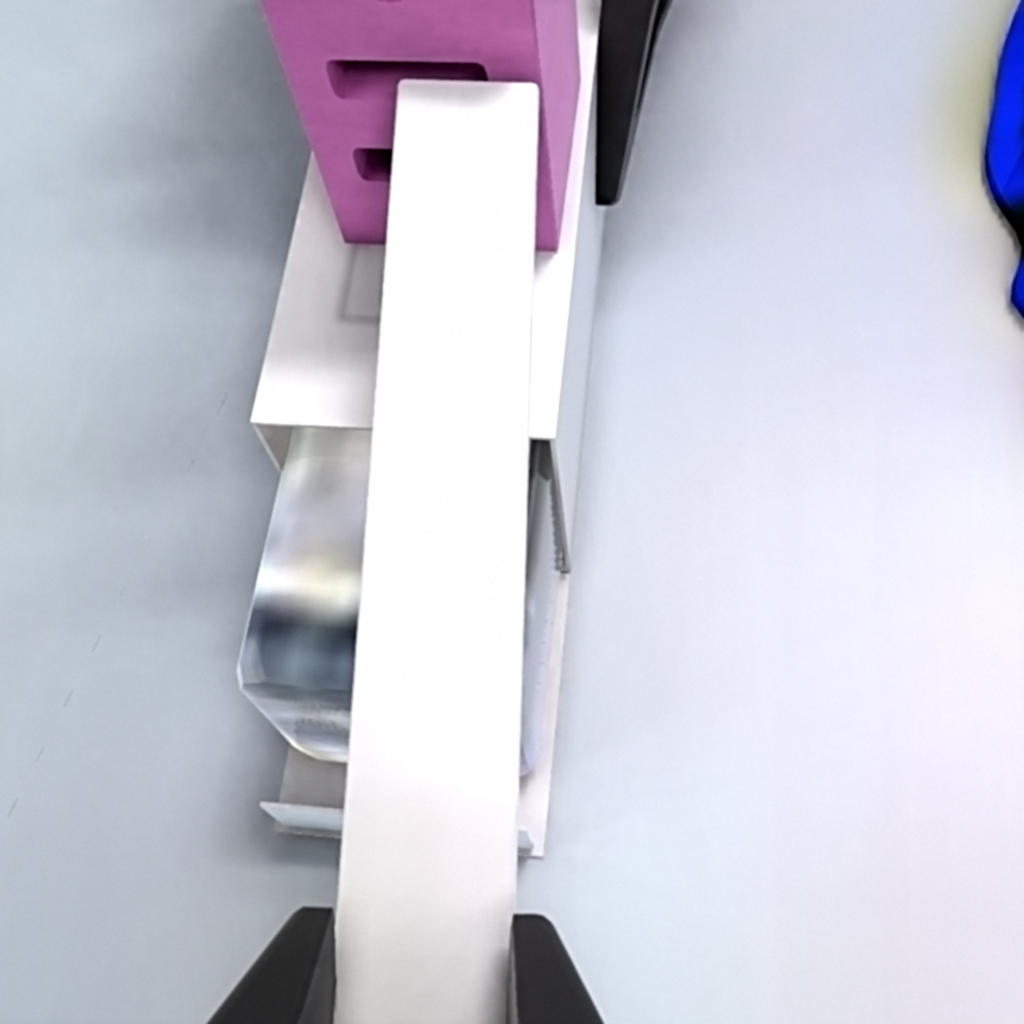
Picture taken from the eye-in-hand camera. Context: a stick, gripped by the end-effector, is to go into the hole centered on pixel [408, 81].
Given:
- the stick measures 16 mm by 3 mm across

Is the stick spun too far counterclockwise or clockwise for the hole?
Clockwise
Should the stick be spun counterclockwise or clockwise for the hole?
Counterclockwise
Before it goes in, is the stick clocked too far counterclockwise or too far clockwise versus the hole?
clockwise
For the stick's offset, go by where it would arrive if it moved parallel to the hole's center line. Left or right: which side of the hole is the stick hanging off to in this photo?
right
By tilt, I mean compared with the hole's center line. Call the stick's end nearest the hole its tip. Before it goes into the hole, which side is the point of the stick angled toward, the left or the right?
It's angled toward the left.
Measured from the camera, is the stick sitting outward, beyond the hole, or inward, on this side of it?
Inward
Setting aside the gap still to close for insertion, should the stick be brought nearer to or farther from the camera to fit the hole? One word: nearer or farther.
farther
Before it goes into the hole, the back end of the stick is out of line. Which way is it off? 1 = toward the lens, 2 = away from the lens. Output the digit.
2
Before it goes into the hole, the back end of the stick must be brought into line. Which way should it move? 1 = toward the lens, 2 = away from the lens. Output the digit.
1
